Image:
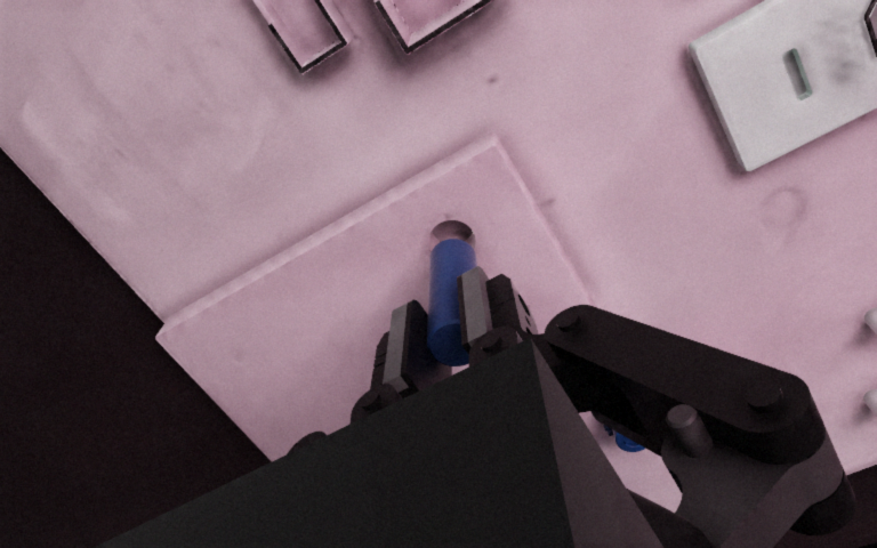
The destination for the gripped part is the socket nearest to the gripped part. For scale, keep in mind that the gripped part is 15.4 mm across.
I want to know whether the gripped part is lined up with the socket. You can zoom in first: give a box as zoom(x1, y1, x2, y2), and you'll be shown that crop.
zoom(370, 170, 570, 370)
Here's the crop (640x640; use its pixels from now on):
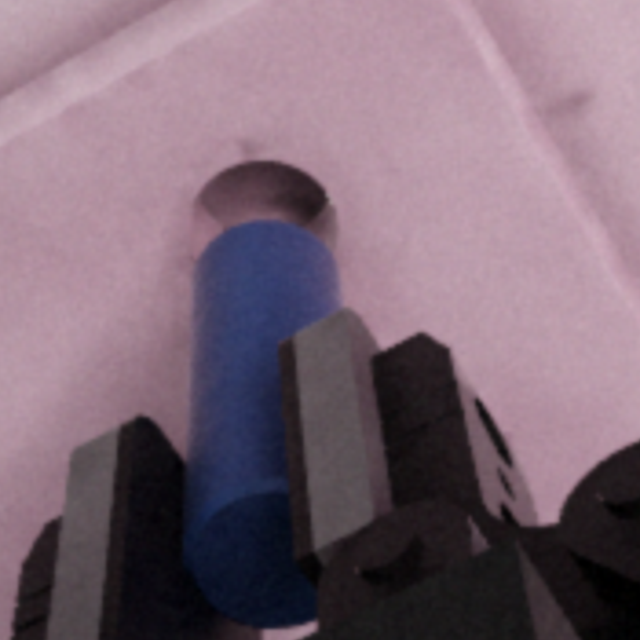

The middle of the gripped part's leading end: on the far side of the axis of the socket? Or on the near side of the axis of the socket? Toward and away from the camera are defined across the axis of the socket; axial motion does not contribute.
Near side

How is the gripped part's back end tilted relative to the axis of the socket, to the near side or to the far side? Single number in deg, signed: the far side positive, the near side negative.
1

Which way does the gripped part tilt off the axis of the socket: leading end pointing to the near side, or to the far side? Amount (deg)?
1 degree to the near side
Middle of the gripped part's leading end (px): (265, 283)
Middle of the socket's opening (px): (263, 229)
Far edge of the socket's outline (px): (262, 295)
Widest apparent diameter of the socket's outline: 147 px
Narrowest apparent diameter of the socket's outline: 132 px
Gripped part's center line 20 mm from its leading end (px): (269, 384)
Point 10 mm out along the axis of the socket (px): (262, 271)
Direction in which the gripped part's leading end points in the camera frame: [0.00, -0.49, 0.87]
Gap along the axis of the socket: 16.2 mm
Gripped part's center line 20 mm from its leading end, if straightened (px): (264, 381)
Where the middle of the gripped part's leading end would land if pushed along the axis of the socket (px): (266, 214)
